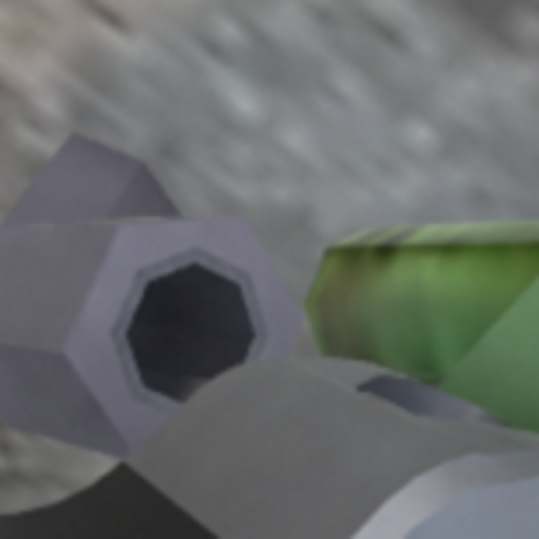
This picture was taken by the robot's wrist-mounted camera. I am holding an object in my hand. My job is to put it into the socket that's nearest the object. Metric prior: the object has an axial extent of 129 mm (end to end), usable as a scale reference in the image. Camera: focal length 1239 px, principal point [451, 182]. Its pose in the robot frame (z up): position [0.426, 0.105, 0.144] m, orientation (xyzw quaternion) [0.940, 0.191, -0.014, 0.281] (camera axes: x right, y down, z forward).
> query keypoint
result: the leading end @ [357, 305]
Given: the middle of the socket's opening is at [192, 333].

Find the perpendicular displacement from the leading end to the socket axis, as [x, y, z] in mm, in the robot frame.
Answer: [4.2, -3.4, 0.2]
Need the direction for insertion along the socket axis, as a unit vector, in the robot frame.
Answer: [-0.51, -0.67, -0.54]
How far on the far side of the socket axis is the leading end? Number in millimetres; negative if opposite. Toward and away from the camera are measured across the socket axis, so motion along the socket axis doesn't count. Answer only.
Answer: -4
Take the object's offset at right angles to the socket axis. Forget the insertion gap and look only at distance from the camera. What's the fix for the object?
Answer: Move it away from the camera.
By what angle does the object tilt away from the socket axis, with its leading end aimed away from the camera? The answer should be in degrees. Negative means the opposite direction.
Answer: -4
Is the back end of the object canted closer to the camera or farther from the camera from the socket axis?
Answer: Farther
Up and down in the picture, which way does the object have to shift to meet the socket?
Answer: Down
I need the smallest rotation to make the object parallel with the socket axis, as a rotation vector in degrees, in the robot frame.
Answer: [2, -3, 2]
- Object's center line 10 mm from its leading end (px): [440, 308]
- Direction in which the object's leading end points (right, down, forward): [-0.69, 0.05, 0.72]
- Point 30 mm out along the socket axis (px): [356, 350]
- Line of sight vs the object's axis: 40 deg
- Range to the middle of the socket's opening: 13.5 cm
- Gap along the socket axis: 35 mm
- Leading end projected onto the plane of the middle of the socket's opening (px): [162, 295]
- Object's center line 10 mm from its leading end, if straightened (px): [432, 309]
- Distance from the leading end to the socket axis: 5 mm
